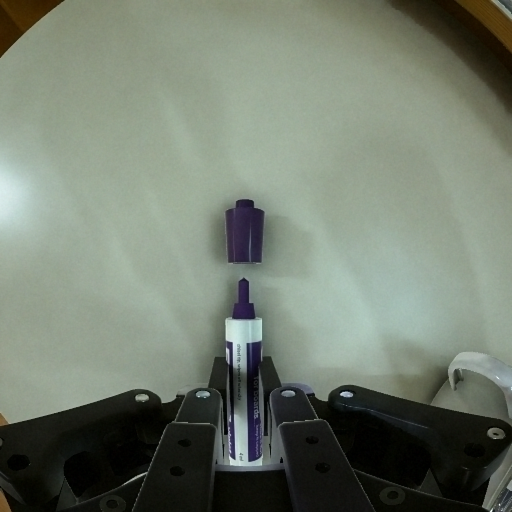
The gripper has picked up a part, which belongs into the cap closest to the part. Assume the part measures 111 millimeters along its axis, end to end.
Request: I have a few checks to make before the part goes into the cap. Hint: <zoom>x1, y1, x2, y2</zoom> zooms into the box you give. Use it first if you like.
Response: <zoom>170, 240, 280, 350</zoom>
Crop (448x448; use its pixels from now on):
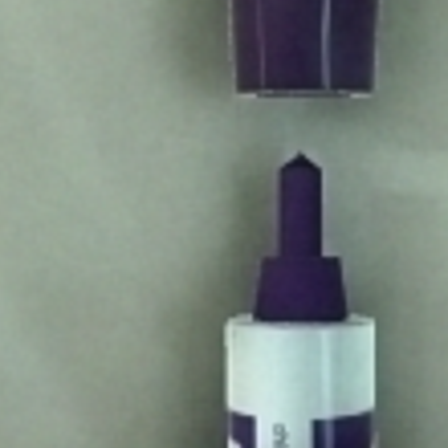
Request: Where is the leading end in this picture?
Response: [300, 152]
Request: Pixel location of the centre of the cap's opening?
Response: [304, 94]
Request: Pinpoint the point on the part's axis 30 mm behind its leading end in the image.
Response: [301, 413]
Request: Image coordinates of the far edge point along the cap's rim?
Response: [304, 97]
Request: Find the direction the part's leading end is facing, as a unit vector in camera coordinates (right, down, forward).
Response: [0.00, -0.99, 0.15]
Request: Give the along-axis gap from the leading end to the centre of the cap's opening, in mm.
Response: 6 mm
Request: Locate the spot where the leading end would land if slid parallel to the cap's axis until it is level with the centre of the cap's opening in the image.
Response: [300, 95]
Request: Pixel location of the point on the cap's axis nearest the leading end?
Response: [304, 152]
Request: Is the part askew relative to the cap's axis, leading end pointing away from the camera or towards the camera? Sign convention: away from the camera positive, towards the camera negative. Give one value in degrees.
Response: 4
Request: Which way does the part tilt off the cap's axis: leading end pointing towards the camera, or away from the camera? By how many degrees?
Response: away, 4°
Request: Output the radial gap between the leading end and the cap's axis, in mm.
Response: 2 mm
